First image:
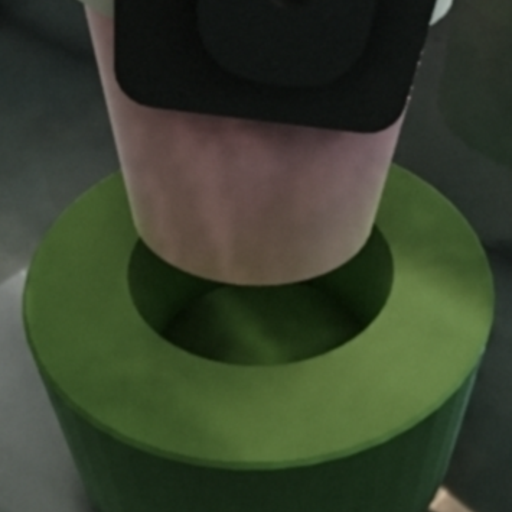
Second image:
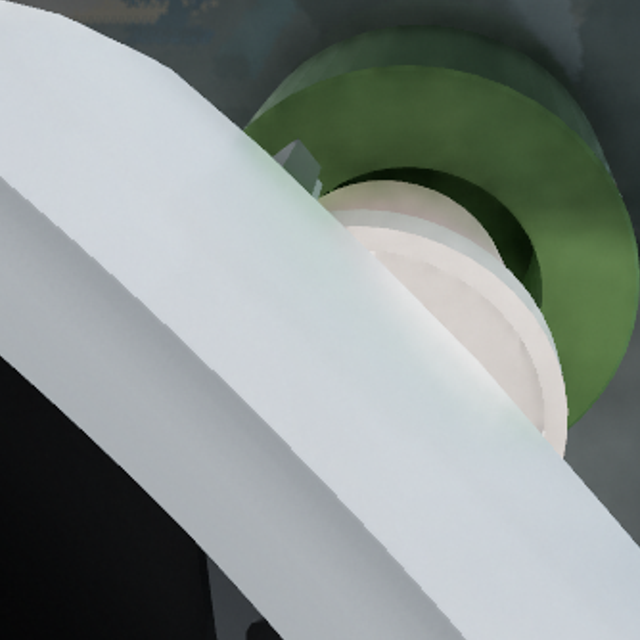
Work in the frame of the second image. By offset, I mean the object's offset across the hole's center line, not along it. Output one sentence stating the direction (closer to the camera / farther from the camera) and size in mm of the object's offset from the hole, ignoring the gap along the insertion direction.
The object is 3 mm closer to the camera.
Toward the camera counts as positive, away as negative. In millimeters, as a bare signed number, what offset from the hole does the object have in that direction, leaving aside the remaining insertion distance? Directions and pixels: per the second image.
3
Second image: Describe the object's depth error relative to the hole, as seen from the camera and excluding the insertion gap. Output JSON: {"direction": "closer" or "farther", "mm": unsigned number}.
{"direction": "closer", "mm": 3}
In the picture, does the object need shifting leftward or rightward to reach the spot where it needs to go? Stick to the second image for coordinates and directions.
It needs shifting rightward.
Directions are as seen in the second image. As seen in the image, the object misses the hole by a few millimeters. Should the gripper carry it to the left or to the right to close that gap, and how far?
To the right, 4 mm
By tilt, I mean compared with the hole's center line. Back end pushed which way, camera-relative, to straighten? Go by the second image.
Away from the camera.
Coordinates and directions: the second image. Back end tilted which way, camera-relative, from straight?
Toward the camera.
